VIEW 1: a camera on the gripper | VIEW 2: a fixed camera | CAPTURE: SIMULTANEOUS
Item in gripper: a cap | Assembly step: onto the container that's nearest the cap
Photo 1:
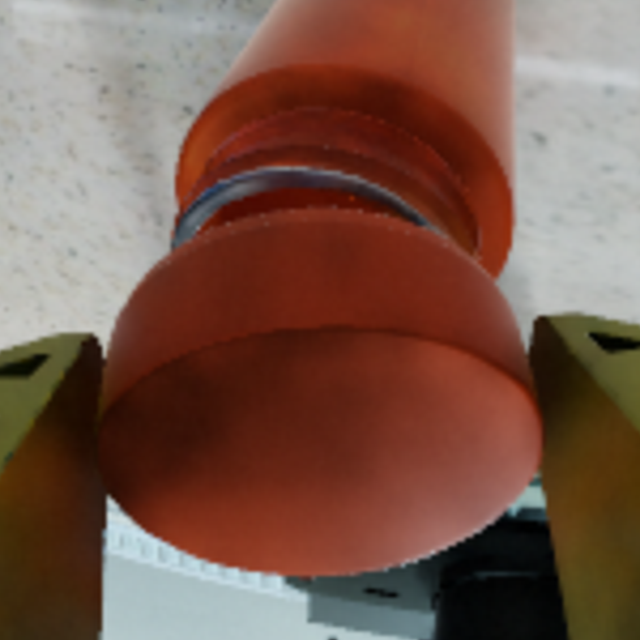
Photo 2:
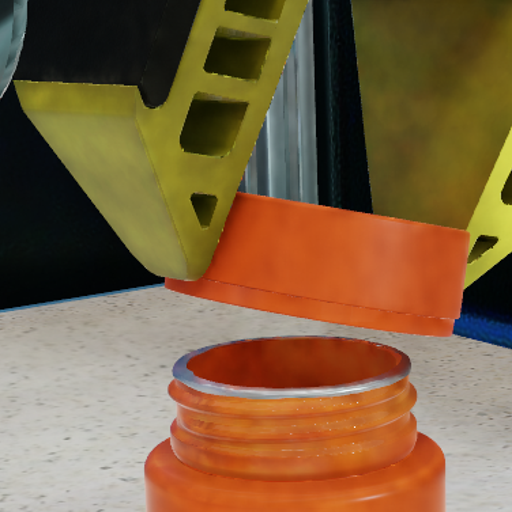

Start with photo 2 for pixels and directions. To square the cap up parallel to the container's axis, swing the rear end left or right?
Left
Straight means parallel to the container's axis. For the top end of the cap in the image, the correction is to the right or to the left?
left
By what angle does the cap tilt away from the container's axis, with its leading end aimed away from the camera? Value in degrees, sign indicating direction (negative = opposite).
-9
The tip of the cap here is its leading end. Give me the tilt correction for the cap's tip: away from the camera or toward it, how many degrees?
Away from the camera, 9°
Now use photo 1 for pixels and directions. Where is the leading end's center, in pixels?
(314, 362)
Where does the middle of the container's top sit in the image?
(314, 299)
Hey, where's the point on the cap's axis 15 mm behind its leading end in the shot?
(320, 457)
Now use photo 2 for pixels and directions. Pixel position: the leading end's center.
(307, 311)
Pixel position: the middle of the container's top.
(291, 361)
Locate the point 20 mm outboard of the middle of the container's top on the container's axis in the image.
(288, 247)
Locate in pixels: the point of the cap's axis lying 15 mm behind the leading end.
(321, 225)
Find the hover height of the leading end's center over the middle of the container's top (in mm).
8.9 mm
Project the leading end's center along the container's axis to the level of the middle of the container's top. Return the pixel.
(308, 361)
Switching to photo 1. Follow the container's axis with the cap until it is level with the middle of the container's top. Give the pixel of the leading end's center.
(328, 314)
